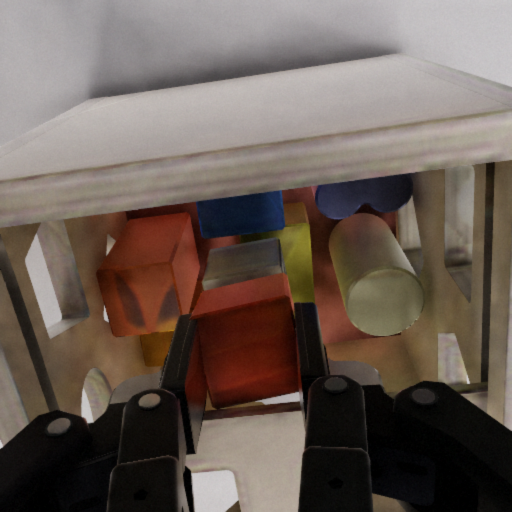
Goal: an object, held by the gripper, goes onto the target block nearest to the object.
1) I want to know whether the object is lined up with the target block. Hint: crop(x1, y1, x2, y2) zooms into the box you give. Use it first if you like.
crop(140, 170, 370, 400)
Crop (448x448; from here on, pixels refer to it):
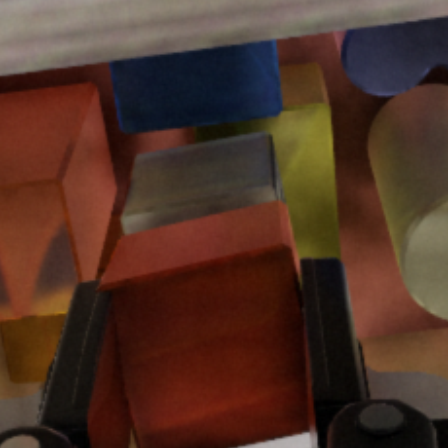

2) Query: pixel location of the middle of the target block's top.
(206, 243)

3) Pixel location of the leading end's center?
(220, 297)

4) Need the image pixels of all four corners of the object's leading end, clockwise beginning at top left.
(115, 236), (284, 197), (322, 357), (158, 393)

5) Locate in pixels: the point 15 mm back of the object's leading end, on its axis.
(217, 327)

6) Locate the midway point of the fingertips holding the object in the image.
(214, 326)

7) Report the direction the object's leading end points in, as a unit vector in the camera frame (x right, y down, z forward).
[0.03, -0.20, 0.98]

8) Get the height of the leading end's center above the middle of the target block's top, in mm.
19.7

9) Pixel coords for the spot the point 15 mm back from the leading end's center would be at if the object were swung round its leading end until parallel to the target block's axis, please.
(218, 345)

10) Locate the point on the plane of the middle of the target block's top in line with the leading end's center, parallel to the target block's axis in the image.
(221, 243)

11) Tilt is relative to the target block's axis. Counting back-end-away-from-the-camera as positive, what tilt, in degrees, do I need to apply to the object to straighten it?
12 degrees

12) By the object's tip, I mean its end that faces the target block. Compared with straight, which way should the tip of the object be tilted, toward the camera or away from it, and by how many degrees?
Toward the camera, 12°

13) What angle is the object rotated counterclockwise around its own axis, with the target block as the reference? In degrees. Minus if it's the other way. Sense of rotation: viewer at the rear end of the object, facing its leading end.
+2

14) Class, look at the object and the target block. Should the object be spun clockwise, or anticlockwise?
clockwise

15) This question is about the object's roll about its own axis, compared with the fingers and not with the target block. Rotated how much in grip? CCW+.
+9°
